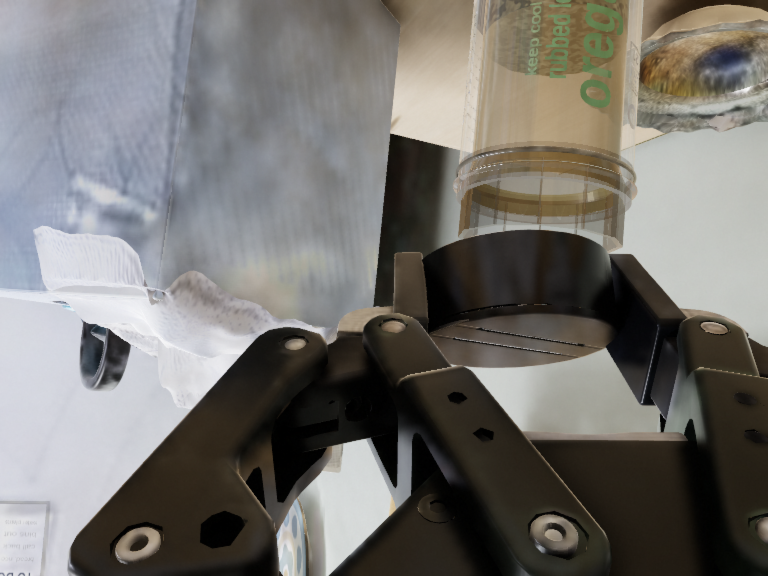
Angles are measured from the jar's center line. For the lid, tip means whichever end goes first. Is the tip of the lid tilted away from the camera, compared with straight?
Yes
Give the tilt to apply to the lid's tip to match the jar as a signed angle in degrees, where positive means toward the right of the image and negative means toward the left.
+9°
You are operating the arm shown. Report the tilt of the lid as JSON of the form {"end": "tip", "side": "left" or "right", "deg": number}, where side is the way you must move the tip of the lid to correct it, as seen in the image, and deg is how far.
{"end": "tip", "side": "right", "deg": 9}
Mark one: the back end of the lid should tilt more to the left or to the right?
left
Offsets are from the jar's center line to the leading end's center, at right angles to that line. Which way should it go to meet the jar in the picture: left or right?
Right
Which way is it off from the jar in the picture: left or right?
Left
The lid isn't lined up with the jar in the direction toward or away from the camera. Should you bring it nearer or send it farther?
Farther
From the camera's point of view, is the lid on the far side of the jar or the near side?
The near side
